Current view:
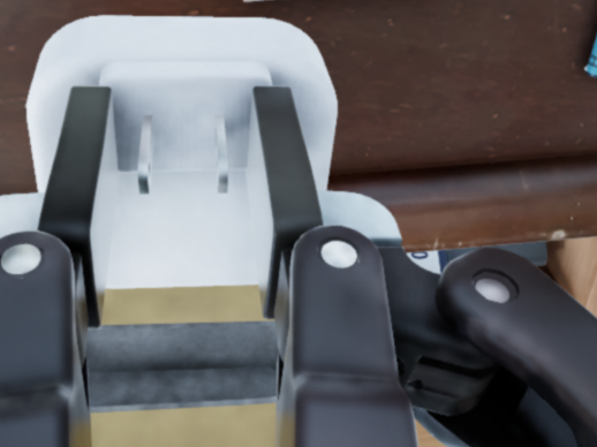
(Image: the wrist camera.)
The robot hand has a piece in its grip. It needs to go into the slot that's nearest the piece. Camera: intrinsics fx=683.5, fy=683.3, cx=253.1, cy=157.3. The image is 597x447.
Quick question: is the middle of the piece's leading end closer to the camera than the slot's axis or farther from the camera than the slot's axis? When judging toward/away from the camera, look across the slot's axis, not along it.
closer
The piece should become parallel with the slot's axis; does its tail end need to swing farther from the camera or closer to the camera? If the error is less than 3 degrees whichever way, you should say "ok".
farther
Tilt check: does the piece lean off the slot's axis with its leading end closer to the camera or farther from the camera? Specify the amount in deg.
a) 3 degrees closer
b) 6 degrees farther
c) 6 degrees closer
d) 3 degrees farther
b
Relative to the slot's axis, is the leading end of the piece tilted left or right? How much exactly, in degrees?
0 degrees
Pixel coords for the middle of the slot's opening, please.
(170, 363)
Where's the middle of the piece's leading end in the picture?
(184, 257)
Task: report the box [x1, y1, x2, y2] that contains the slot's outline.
[39, 325, 294, 409]
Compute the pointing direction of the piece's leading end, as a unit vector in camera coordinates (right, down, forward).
[-0.06, 0.78, 0.62]
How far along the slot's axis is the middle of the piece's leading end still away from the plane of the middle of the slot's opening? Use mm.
40 mm
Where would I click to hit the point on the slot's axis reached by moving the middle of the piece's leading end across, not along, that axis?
(168, 251)
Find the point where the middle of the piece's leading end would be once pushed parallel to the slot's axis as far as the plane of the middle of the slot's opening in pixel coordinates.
(183, 370)
